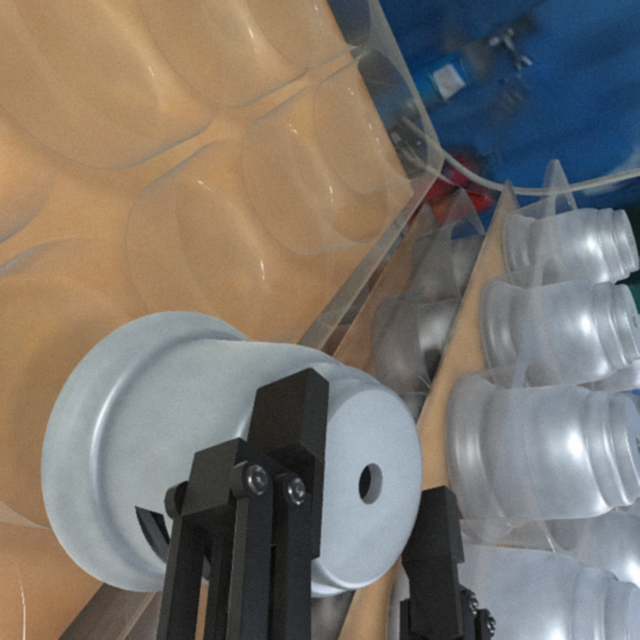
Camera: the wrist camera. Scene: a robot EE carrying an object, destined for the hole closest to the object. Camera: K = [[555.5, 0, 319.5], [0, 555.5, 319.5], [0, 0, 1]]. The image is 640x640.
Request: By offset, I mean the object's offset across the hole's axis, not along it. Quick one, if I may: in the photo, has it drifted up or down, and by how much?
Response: Down, 26 mm
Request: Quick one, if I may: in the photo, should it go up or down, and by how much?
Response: Up, 26 mm
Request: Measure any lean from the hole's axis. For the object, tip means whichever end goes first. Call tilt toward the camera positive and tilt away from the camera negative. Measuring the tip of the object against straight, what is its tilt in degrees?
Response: -5.5°
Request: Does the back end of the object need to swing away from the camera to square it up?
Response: Yes
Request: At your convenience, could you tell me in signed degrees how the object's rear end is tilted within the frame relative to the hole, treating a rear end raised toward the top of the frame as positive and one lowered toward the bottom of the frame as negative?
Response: -9.6°
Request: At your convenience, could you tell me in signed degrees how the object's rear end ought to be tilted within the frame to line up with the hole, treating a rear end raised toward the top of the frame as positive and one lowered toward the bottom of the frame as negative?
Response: +9.6°
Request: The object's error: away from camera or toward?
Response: Away from the camera.
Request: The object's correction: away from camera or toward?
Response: Toward the camera.
